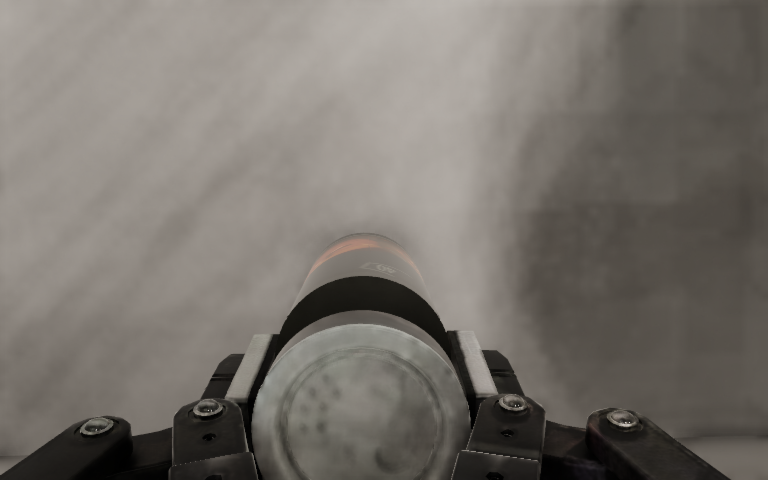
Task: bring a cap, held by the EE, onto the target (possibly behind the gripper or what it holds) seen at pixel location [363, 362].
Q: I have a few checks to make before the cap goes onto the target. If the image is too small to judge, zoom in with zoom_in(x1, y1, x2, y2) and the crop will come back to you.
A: zoom_in(210, 170, 520, 480)
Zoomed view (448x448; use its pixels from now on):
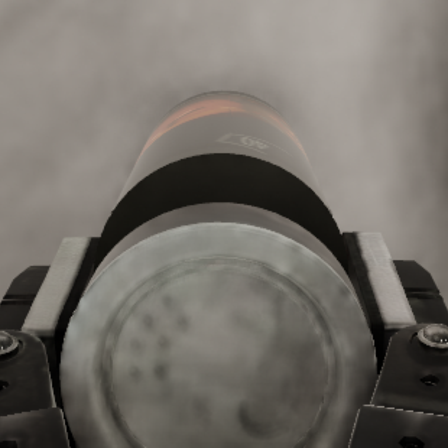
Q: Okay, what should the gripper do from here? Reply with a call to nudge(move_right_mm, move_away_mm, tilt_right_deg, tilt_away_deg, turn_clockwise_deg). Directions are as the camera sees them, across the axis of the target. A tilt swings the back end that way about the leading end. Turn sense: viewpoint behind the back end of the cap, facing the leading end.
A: nudge(-0.2, -3.4, 1, 1, 0)
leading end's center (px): (220, 343)
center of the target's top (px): (221, 278)
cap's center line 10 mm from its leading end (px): (219, 372)
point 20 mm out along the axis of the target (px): (220, 324)
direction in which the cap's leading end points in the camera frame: [-0.01, -0.12, 0.99]
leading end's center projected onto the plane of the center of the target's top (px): (221, 299)
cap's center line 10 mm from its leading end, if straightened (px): (219, 373)
